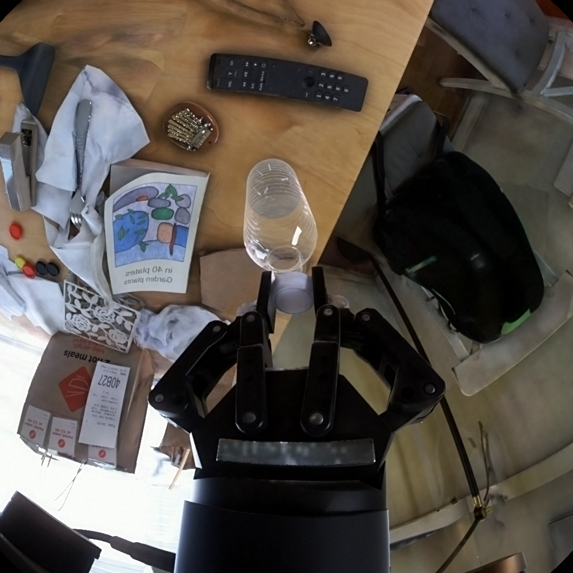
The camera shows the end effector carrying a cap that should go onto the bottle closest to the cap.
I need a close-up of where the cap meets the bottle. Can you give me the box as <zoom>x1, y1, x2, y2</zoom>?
<zoom>220, 220, 320, 320</zoom>
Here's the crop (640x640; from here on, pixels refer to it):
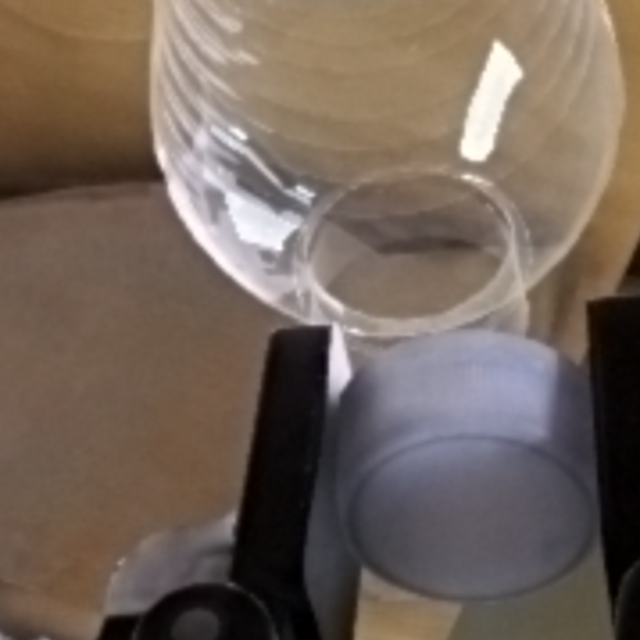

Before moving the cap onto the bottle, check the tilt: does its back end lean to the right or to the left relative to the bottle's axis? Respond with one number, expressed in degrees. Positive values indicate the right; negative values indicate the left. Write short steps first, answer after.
Leading end at [471, 433]
10 mm back along its center line: [470, 506]
If it were straight, that would be at [483, 502]
The difference has a component of 13.7 px to the left
At about 10.36 px/mm, that's 13.7 / 10.36 = 1.3 mm
Its back end leans asin(1.3 / 10) = 7° that way, so its leading end points to the right
Answer: -7

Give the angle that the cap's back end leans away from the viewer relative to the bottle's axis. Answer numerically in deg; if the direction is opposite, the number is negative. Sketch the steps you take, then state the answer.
If it were straight, the cap would be seen about 43° from end-on
It's seen about 45° from end-on
Its back end leans 45 - 43 = 2° away from the viewer, so its leading end points toward the viewer
Answer: 2

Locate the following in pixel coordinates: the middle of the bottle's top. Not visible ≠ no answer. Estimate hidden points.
[413, 271]

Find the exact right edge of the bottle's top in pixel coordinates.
[533, 251]

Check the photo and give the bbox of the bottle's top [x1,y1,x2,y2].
[293, 170, 532, 363]

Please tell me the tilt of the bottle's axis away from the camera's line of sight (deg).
37

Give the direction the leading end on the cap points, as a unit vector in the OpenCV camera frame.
[0.03, -0.70, 0.71]

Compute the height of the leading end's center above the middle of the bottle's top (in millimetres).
29.3

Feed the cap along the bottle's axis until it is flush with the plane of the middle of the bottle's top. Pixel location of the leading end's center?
[440, 261]

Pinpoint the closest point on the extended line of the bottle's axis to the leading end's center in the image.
[440, 443]
